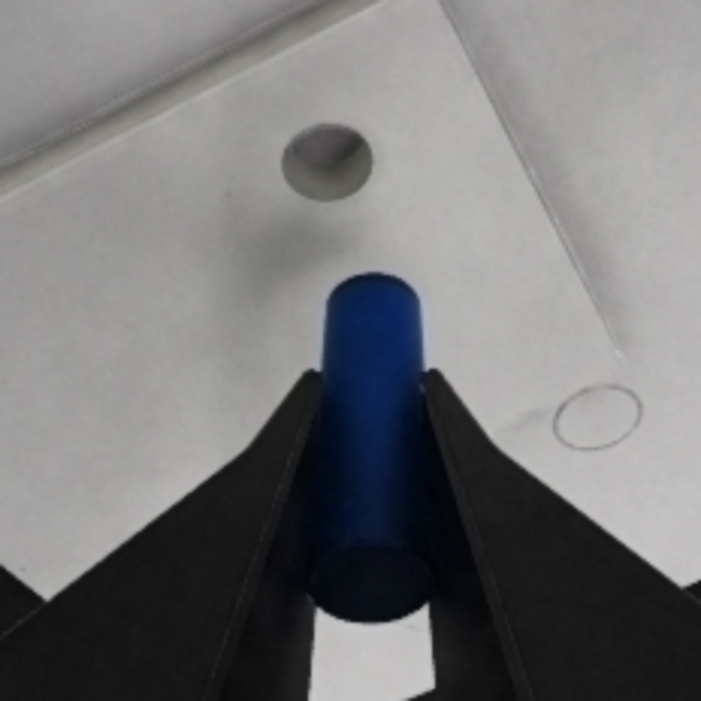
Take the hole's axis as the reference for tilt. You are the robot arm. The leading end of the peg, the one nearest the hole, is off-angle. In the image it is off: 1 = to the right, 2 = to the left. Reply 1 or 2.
1
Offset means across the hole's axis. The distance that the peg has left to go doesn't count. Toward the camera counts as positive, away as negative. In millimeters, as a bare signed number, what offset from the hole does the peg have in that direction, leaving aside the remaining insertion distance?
-13.7
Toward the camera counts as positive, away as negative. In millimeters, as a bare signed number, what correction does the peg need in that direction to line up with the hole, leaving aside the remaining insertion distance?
13.7
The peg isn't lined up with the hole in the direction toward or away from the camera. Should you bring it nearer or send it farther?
Nearer
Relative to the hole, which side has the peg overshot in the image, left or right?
Right
